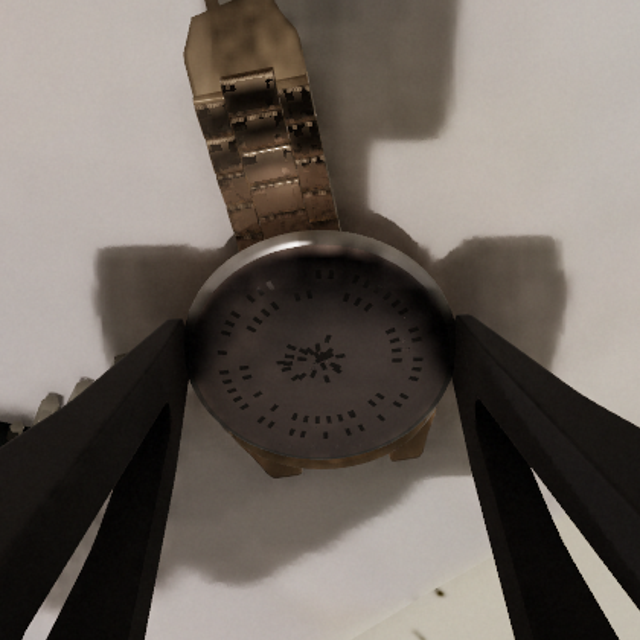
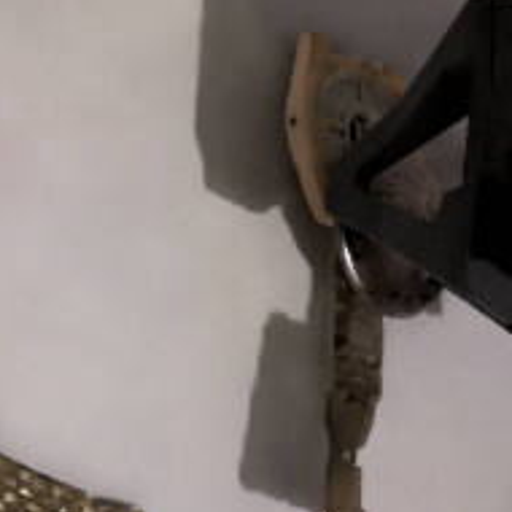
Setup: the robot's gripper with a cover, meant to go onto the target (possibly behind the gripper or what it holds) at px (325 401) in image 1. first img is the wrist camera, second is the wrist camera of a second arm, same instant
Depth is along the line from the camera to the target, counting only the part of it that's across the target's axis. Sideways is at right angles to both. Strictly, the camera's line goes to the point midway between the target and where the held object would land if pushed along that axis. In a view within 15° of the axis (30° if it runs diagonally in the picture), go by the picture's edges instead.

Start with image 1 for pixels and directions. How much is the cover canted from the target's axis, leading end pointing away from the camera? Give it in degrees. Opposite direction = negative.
8

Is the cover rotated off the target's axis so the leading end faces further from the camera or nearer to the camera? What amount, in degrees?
further, 8 deg

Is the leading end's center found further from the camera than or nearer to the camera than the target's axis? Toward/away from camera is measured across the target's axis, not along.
nearer

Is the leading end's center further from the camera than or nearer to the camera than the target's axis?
nearer
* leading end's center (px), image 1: (319, 349)
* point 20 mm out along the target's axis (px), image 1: (331, 492)
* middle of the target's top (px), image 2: (374, 141)
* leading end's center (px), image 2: (395, 225)
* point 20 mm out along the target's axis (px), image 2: (420, 128)
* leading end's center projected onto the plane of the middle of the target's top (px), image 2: (372, 229)
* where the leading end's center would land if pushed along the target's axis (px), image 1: (316, 311)
